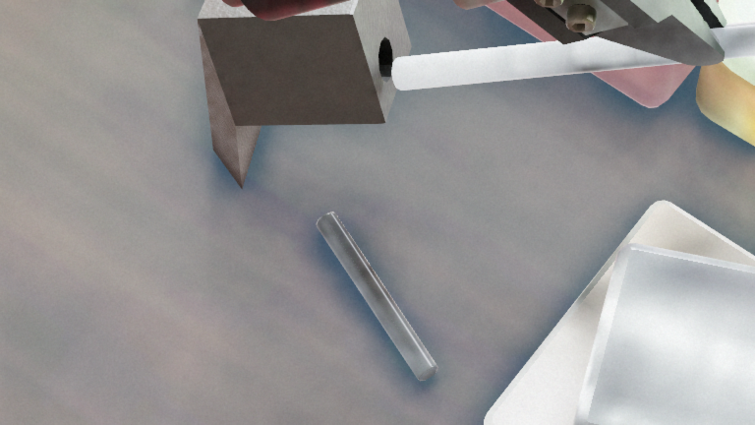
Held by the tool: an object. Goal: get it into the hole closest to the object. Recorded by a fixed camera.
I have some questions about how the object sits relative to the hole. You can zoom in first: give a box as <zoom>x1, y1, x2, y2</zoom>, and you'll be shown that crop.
<zoom>310, 0, 560, 250</zoom>
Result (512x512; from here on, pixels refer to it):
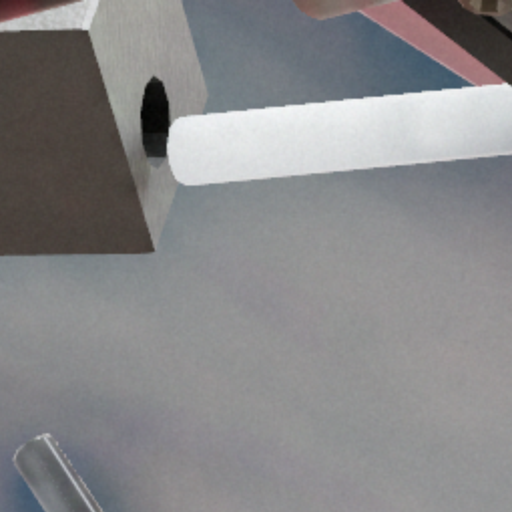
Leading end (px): (176, 152)
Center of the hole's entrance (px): (155, 122)
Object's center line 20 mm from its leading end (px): (372, 132)
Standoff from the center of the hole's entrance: 4 mm
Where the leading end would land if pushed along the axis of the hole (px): (140, 153)
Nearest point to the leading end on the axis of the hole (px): (191, 121)
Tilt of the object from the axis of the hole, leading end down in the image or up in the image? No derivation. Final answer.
Down
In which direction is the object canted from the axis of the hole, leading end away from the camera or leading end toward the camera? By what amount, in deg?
Away, 2°
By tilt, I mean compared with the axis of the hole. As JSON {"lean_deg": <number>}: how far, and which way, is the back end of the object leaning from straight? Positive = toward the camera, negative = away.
{"lean_deg": 2}
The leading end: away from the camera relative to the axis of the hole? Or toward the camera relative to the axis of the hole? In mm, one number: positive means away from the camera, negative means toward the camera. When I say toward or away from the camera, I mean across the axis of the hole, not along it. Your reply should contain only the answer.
-5
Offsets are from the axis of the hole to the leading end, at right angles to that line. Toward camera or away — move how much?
5 mm away from the camera.
